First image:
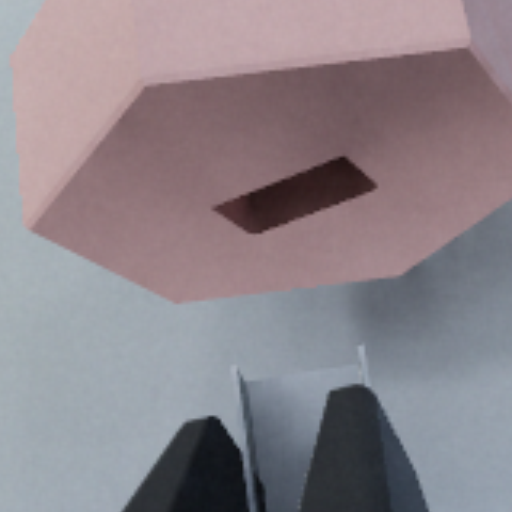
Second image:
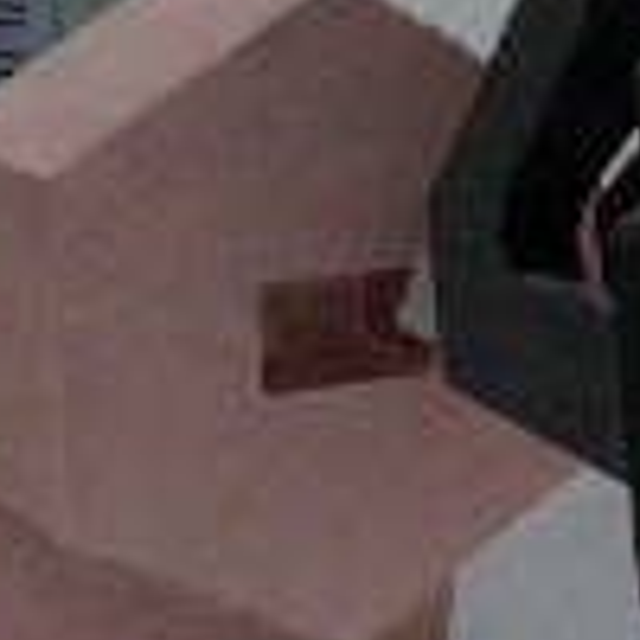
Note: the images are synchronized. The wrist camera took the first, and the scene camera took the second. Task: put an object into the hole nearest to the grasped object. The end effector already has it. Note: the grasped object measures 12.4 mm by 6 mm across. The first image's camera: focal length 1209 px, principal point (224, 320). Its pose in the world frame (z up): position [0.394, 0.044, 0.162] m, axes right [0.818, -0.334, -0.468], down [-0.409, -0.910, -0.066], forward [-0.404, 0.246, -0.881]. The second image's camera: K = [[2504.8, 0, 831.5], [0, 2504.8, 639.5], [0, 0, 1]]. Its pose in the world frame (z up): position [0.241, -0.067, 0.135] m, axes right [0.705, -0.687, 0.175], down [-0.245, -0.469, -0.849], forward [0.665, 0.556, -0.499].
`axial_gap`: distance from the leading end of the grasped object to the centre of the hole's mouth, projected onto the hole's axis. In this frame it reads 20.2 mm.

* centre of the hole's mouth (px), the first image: (295, 197)
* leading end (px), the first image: (299, 365)
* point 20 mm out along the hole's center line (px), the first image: (326, 376)
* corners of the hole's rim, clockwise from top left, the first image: (210, 208), (343, 155), (381, 187), (253, 236)
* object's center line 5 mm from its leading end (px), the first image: (307, 415)
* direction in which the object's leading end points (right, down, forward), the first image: [-0.12, -0.93, 0.35]
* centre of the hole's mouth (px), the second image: (348, 329)
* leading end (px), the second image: (475, 314)
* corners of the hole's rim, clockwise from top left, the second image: (257, 284), (432, 264), (433, 372), (262, 397)
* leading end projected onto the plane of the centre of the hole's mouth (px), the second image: (346, 259)
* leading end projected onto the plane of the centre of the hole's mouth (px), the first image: (269, 178)
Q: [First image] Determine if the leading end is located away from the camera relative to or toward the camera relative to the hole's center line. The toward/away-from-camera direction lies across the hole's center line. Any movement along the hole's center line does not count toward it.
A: toward
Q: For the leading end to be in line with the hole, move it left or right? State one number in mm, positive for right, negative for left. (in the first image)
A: 2.4
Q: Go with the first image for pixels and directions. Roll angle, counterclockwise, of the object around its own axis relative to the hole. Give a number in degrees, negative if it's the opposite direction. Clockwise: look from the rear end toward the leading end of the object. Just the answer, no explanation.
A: -22
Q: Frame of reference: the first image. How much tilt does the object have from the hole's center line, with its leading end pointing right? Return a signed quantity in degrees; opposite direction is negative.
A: 1
